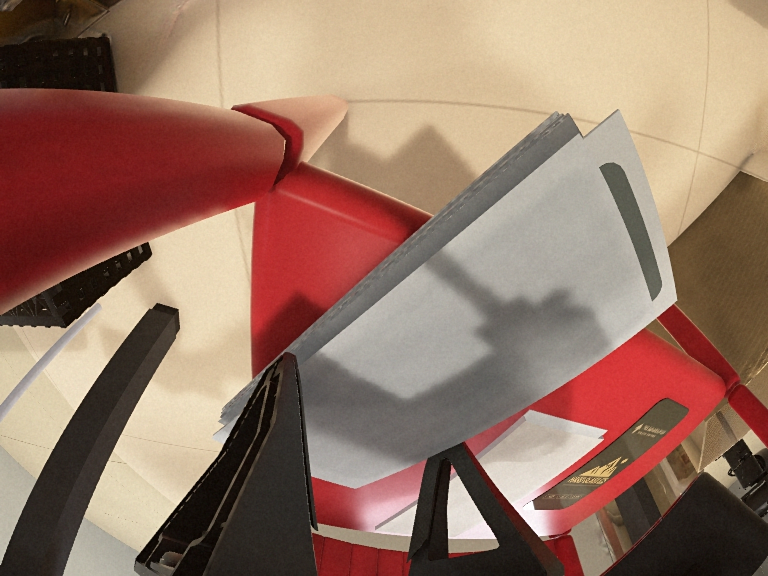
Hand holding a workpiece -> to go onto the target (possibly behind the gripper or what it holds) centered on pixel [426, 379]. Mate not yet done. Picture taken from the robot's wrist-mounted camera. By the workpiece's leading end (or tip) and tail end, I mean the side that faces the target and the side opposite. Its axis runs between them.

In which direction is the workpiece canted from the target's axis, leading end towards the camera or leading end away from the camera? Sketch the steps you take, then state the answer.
Leading end at [439, 387]
10 mm back along its center line: [444, 411]
If it were straight, that would be at [444, 410]
The difference has a component of 2.1 px away from the camera
At about 1.84 px/mm, that's 2.1 / 1.84 = 1.1 mm
Its tail end leans asin(1.1 / 10) = 6° that way, so its leading end points towards the camera
=> Towards

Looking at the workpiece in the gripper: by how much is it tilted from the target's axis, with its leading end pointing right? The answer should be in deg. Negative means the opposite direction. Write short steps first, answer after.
Leading end at [439, 387]
10 mm back along its center line: [444, 411]
If it were straight, that would be at [444, 410]
The difference has a component of 0.5 px right
At about 3.14 px/mm, that's 0.5 / 3.14 = 0.2 mm
Its tail end leans asin(0.2 / 10) = 1° that way, so its leading end points left
=> -1

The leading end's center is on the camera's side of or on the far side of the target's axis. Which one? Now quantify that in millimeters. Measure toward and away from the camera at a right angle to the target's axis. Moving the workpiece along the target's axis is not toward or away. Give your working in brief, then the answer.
Leading end at [439, 387], target at [426, 379]
Gap along the axis ≈ 8.8 mm
Pushed straight on, it lands at [435, 369]
Its miss has a component of 8.7 px towards the camera
Scale that way ≈ 1.88 px/mm
Offset = 8.7 / 1.88 = 4.6 mm
=> 4.6 mm to the camera's side

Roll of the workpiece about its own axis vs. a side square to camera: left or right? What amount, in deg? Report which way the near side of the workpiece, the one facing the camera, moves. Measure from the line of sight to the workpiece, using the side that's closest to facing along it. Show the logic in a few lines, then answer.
Across its leading end, its midline runs from [291, 465] to [660, 226]
Square to the camera, that would run from [217, 422] to [654, 321]
So it's rolled about 30° left
=> 30 degrees left

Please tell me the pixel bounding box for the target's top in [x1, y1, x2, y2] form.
[216, 120, 651, 489]

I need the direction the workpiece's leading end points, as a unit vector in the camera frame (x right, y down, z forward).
[-0.07, -0.61, 0.79]

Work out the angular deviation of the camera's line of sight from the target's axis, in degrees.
47

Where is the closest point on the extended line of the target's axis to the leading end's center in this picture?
[429, 398]

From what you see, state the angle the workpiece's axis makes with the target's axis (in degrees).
7
